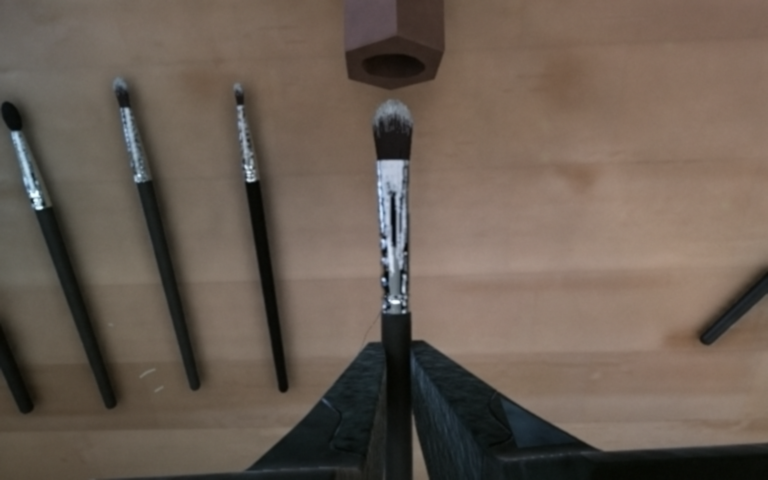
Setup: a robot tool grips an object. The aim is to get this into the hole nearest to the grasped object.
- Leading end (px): (391, 99)
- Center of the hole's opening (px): (393, 66)
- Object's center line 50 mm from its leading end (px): (395, 298)
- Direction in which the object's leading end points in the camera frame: [-0.02, -1.00, -0.07]
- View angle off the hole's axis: 62°
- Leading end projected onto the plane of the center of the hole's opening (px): (391, 66)
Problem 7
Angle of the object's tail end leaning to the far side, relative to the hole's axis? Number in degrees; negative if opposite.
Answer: 8
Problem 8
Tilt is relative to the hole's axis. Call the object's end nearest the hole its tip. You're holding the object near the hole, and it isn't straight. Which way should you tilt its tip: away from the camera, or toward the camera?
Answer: away
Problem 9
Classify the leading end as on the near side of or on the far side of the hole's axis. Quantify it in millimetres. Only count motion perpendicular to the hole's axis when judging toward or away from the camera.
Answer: 0 mm
